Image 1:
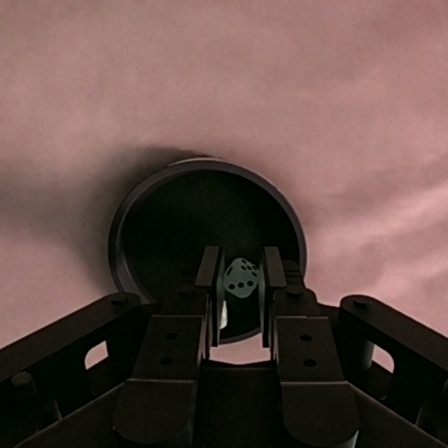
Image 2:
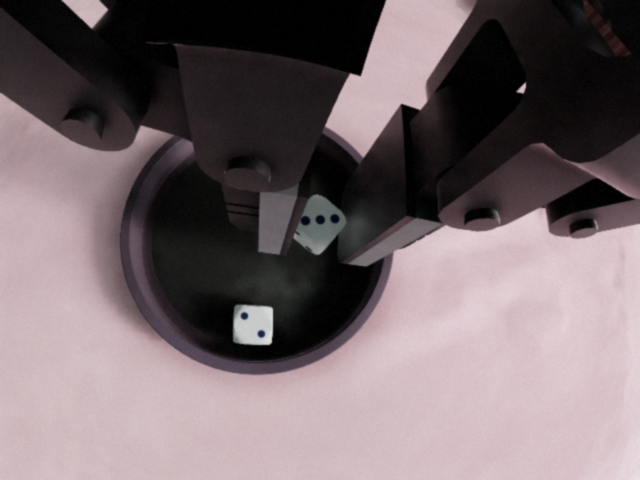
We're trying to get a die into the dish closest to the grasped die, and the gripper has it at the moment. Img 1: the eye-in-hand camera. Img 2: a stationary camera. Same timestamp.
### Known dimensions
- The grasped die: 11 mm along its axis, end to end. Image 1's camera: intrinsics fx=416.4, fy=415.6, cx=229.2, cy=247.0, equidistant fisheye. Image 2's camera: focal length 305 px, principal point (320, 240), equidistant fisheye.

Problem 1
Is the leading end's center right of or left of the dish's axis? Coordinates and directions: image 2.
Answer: Right
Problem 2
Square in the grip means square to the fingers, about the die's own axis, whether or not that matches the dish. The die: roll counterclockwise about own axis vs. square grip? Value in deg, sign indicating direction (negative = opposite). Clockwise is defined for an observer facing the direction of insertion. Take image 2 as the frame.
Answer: -33
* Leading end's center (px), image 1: (241, 271)
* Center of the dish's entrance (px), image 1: (205, 261)
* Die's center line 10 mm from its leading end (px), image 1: (241, 284)
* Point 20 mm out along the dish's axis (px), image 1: (199, 283)
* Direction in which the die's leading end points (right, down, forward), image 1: [0.05, -0.44, 0.90]
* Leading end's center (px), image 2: (312, 229)
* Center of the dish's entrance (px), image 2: (257, 223)
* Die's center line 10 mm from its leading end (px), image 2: (319, 220)
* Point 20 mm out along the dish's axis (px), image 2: (258, 195)
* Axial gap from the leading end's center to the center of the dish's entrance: 6 mm
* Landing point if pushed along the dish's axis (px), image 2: (309, 235)
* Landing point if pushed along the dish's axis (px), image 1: (242, 264)
